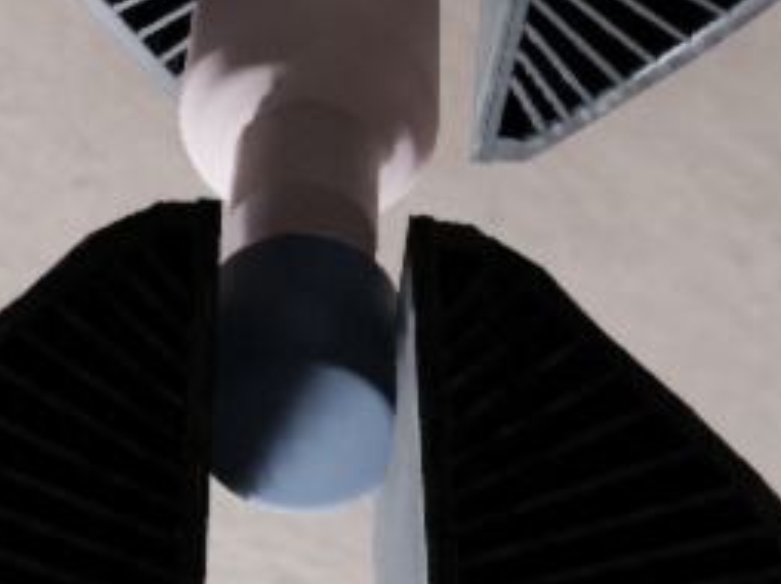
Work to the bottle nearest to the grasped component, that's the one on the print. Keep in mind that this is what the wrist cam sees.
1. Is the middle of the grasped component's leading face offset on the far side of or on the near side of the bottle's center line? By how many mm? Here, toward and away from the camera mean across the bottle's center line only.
4 mm to the far side
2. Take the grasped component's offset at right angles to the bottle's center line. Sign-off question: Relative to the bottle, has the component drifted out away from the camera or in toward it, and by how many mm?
Out away from the camera, 4 mm
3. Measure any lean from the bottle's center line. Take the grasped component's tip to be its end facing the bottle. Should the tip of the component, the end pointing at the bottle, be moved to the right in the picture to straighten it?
Yes
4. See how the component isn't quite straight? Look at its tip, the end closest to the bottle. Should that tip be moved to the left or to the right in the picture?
Right
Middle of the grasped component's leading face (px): [300, 309]
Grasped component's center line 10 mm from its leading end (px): [299, 392]
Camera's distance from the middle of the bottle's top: 20.8 cm
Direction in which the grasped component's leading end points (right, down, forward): [0.05, -0.54, 0.84]
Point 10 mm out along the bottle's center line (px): [295, 326]
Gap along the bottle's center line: 3 mm
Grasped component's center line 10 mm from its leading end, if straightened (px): [294, 393]
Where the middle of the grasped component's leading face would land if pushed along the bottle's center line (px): [301, 285]
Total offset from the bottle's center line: 4 mm
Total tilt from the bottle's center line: 2°
